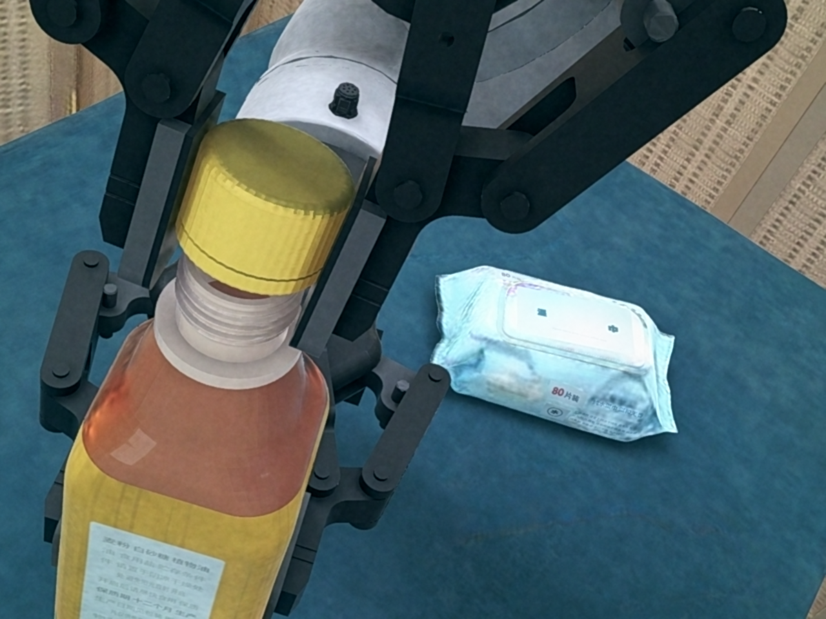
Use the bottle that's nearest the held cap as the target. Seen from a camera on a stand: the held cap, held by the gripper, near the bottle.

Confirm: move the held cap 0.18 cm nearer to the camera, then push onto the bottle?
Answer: No. That move goes the wrong way. Tilt the held cap's tail end 6° to the left and 8° nearer to the camera, pivoting on its bottom. Move the held cap 0.18 cm further from the camera. Then slide it straight on.
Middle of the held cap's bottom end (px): (250,245)
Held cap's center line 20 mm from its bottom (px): (280,165)
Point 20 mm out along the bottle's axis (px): (261,189)
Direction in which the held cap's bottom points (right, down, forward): [-0.38, 0.72, 0.58]
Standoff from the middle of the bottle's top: 0.64 cm
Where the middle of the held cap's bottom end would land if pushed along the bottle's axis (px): (245,267)
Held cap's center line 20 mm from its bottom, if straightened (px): (267,171)
